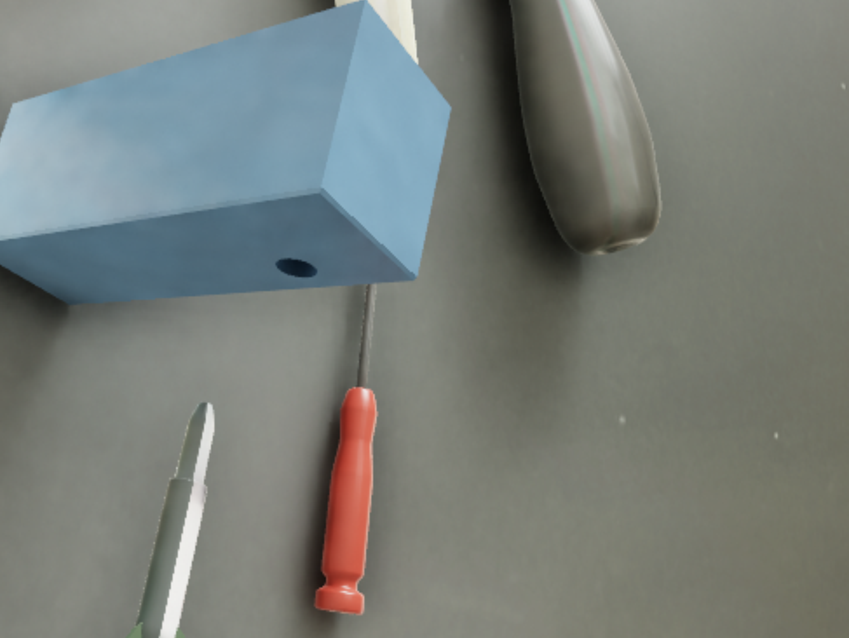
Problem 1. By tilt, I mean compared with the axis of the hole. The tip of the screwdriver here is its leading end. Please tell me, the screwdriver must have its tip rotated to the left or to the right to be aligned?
To the right.
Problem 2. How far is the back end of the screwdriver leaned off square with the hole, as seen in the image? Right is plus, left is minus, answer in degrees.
2°
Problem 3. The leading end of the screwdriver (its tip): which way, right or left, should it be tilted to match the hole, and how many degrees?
Right, 2°
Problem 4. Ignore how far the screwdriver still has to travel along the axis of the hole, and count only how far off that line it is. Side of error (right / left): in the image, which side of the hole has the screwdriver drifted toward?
Left
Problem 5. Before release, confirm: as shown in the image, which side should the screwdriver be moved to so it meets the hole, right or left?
Right
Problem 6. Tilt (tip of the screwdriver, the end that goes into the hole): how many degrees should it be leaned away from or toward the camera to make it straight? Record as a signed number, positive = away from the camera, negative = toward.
-5°
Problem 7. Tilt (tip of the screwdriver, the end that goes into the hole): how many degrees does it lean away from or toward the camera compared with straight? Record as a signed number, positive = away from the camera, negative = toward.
5°
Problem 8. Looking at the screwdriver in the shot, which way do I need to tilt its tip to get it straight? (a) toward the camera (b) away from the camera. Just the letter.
a
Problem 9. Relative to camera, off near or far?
Far
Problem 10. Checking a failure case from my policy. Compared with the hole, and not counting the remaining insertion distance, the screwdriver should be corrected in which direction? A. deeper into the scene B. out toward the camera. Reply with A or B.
B
